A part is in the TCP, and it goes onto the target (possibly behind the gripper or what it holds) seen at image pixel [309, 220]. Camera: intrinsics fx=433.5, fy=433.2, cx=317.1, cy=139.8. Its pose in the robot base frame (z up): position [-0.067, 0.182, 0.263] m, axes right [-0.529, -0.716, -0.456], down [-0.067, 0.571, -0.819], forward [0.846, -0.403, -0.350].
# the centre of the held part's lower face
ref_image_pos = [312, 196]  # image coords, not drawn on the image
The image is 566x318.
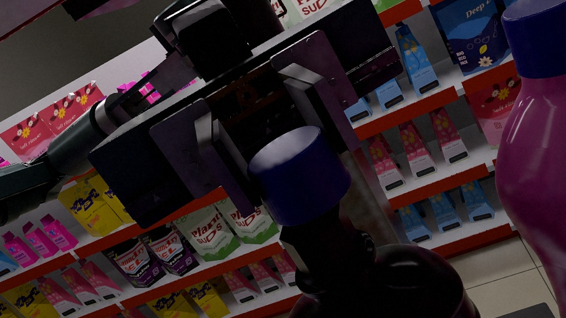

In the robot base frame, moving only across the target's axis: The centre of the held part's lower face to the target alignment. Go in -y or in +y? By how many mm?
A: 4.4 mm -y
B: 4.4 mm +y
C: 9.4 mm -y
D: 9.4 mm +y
B
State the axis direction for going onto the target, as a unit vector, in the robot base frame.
[0.00, 0.00, -1.00]
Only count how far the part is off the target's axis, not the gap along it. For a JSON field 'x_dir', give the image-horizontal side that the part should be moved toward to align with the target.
left
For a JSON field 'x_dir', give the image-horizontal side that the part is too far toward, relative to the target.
right
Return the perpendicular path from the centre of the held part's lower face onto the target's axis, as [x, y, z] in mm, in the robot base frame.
[1.8, 4.4, 0.0]
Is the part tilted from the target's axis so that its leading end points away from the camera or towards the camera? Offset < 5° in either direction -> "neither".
neither
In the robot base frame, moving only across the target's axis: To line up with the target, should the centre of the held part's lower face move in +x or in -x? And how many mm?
1.8 mm +x
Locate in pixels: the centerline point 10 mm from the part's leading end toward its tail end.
[297, 171]
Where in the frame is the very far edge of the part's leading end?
[302, 181]
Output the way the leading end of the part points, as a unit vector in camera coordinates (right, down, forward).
[0.46, 0.82, 0.34]
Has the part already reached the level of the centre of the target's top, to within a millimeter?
no
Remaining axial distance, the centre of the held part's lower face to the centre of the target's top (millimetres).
7.2 mm
